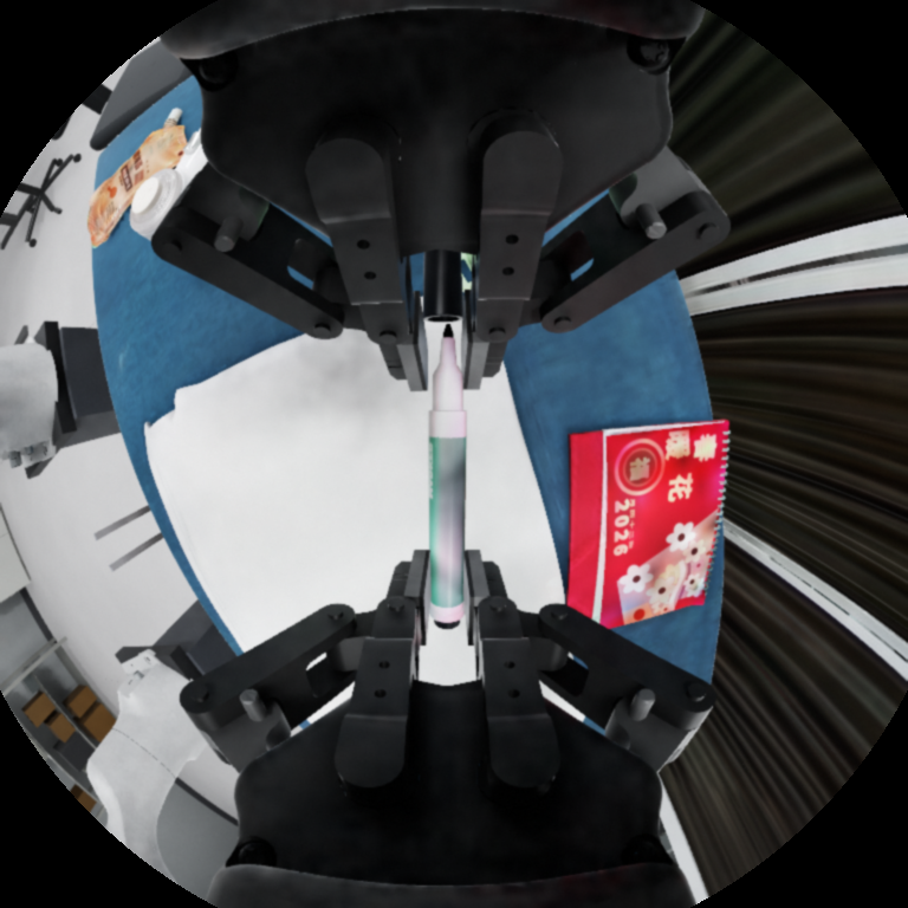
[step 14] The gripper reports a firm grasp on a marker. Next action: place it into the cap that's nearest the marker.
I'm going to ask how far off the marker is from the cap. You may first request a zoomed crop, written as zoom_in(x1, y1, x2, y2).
zoom_in(390, 280, 510, 400)
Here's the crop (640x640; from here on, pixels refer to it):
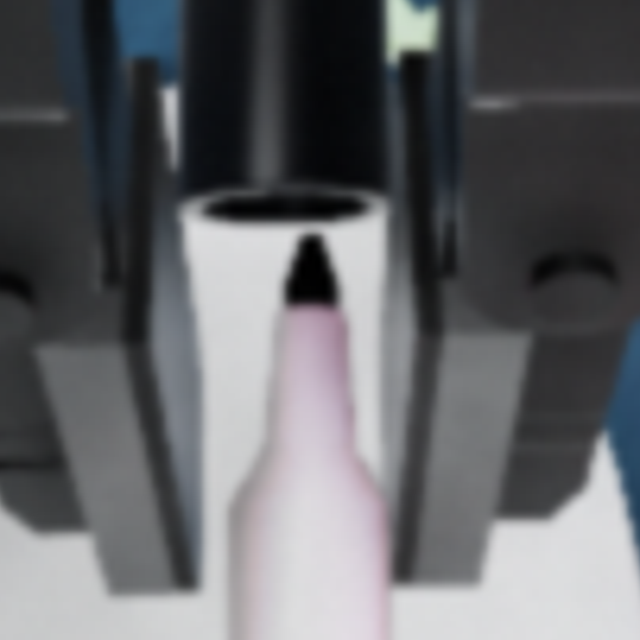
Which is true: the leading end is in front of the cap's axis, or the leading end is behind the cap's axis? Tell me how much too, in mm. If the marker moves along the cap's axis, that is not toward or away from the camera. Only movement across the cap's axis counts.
Hard to tell from this view: somewhere between 3.0 mm in front and 8.0 mm behind. I'd look again from closer, or from another side.
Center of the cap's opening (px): [286, 208]
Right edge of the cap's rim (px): [371, 207]
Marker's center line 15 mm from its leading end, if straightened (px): [315, 436]
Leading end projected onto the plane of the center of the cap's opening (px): [311, 208]
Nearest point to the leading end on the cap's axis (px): [286, 234]
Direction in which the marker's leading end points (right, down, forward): [0.01, -0.99, -0.14]
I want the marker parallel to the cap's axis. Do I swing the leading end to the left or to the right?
Left
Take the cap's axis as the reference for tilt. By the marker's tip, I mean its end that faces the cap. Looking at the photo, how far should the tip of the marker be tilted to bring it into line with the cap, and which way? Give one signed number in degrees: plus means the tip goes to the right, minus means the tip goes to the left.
-2°
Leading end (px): [311, 233]
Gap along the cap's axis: 2.0 mm
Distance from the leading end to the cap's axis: 1.8 mm
